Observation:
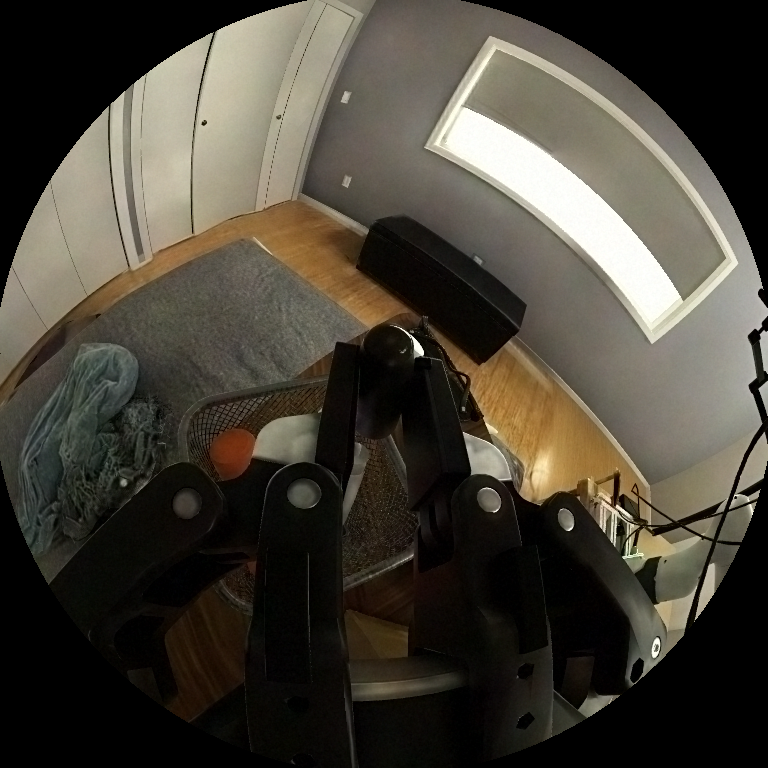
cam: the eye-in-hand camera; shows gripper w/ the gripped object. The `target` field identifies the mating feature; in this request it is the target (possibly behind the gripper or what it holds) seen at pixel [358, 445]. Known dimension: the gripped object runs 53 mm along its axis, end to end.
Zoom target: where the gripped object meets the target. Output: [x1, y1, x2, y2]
[330, 370, 430, 470]
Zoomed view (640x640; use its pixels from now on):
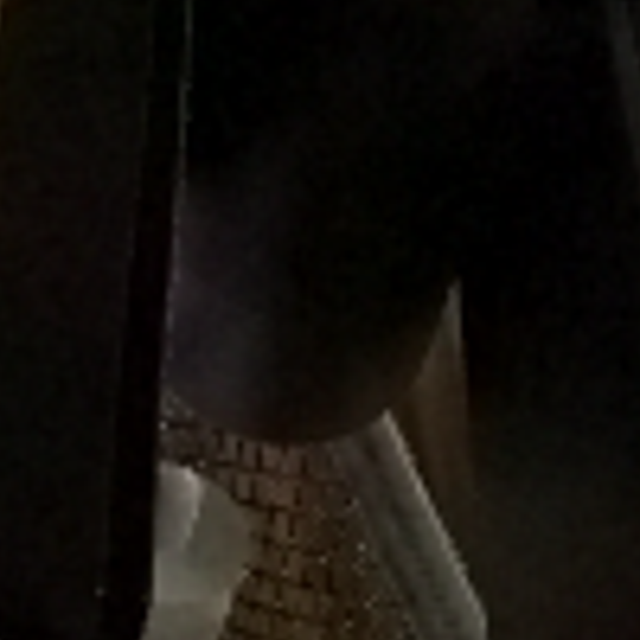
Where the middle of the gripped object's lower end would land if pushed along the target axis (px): (183, 456)

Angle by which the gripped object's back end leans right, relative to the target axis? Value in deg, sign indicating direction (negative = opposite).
-12.4

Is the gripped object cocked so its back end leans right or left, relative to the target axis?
Left
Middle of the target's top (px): (179, 484)
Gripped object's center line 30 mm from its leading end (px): (331, 80)
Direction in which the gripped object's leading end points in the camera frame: [-0.10, 0.46, 0.88]

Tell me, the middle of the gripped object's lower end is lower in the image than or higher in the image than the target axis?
Higher
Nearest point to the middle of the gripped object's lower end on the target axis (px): (283, 338)
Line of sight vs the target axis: 23.3°

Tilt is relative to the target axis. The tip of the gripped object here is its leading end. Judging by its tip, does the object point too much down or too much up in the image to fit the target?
up

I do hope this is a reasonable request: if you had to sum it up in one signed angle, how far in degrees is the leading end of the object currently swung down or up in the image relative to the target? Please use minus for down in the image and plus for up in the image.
+5.4°
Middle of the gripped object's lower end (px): (287, 305)
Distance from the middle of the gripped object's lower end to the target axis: 2.3 mm
